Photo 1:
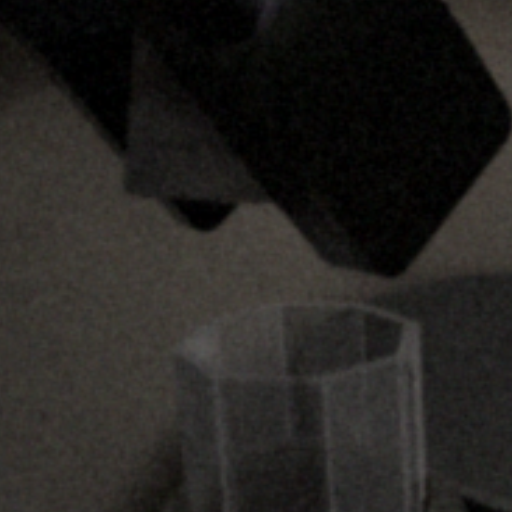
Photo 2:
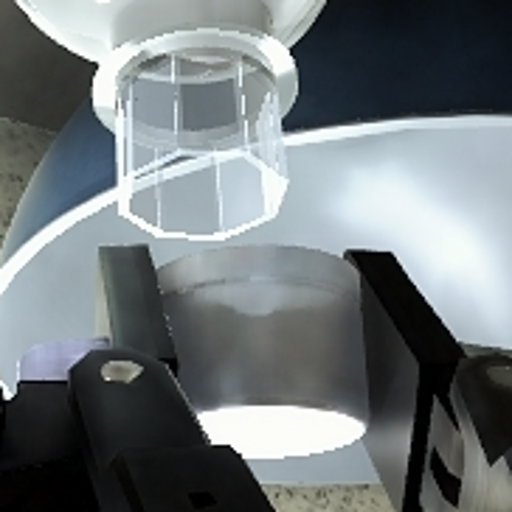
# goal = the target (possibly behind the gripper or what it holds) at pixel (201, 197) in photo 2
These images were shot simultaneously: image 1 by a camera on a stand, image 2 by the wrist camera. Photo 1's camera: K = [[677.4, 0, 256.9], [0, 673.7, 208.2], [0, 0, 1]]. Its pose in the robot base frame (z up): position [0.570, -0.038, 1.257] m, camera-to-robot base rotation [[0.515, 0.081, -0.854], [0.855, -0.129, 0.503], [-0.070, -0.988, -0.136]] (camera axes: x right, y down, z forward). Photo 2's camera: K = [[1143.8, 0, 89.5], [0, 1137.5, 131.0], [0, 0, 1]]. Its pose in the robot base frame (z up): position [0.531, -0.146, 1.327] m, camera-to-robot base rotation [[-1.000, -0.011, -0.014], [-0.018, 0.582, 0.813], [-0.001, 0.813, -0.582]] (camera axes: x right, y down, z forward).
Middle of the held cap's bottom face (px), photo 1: (266, 195)
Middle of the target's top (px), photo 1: (298, 334)
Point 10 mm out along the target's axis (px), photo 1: (292, 243)
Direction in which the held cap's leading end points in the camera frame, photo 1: [-0.03, 1.00, 0.08]
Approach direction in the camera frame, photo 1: [0.07, 0.99, 0.14]
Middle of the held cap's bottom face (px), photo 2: (248, 286)
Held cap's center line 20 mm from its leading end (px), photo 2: (258, 423)
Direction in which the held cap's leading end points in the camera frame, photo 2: [0.00, -0.87, 0.49]
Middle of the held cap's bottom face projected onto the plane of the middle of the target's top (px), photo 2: (241, 201)
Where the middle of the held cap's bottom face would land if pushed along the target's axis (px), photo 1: (275, 319)
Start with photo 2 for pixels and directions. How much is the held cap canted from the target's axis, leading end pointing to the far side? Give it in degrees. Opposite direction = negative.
-6
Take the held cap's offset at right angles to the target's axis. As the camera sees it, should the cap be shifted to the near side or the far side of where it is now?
the near side
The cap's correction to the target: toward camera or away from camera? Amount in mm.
Toward camera, 2.0 mm.
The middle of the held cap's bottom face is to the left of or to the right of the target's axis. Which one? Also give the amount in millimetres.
Right, 6.0 mm
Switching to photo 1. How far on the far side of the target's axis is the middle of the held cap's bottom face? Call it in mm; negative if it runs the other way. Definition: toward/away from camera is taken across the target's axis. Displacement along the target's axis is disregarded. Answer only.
5.8
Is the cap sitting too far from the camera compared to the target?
Yes
